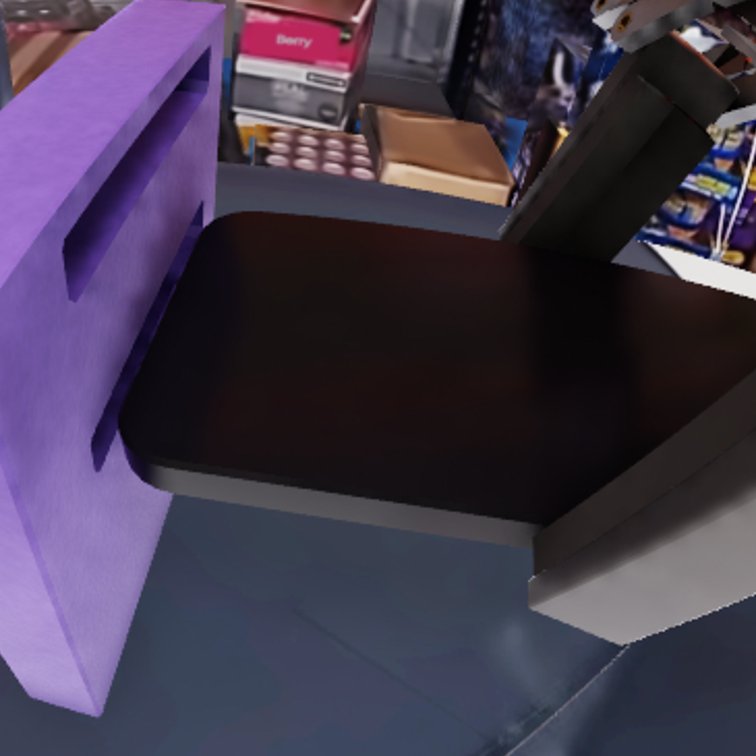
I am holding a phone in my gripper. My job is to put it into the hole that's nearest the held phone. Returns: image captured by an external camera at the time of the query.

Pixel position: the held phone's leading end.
x=166, y=321

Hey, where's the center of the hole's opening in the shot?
x=157, y=314

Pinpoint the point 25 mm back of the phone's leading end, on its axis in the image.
x=288, y=334

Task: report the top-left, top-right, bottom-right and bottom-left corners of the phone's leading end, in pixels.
x=203, y=219, x=206, y=252, x=119, y=457, x=108, y=422

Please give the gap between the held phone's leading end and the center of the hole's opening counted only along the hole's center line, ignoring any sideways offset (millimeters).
2.7

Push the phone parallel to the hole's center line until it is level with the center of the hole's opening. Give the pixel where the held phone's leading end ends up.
x=153, y=319

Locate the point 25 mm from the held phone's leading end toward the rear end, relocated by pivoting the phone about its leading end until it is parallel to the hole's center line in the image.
x=287, y=345

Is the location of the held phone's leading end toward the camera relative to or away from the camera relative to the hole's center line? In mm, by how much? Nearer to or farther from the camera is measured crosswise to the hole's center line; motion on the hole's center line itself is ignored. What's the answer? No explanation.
3.1 mm toward

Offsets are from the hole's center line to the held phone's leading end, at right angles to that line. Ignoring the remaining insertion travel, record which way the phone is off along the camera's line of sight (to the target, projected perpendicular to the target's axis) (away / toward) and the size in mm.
Toward, 3.1 mm

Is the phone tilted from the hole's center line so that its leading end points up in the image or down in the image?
Down

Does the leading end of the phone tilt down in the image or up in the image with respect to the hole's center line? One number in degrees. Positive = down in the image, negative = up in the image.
5

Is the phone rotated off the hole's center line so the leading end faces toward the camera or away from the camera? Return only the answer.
Away

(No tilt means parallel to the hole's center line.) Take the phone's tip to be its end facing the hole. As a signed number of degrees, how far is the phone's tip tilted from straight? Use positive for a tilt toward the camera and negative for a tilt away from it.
-5°

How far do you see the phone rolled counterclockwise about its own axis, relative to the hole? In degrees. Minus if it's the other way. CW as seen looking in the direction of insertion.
0

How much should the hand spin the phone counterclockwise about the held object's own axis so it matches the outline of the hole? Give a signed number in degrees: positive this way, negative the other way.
0
